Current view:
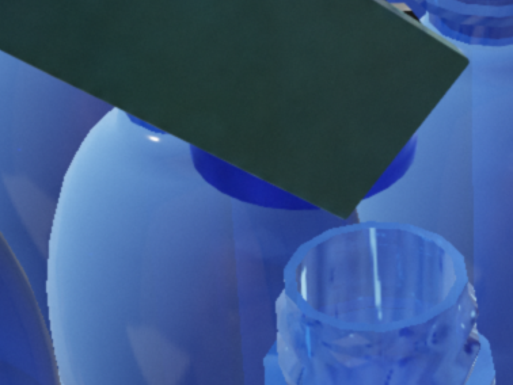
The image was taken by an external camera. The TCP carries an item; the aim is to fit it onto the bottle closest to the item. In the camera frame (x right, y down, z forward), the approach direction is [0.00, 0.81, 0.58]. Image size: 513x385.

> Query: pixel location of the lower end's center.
(304, 144)
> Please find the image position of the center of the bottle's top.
(376, 274)
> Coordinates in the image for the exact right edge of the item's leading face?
(417, 141)
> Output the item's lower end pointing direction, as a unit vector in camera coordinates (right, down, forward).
[-0.02, 0.81, 0.59]
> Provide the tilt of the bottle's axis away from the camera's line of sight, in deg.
53°
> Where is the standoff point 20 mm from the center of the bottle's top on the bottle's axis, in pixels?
(371, 146)
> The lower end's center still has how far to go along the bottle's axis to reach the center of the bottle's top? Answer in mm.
16 mm
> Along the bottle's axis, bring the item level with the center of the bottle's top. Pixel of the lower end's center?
(310, 247)
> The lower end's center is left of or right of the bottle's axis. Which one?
left
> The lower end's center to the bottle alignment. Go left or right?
right
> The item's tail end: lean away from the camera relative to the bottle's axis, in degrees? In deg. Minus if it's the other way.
-1
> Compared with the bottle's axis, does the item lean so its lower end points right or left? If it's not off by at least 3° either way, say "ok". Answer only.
ok
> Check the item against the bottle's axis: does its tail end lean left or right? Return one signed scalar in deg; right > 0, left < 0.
1
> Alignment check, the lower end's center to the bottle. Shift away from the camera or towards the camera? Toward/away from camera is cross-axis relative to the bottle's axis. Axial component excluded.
towards
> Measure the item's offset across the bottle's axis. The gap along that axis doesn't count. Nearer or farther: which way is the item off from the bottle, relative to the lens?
Farther
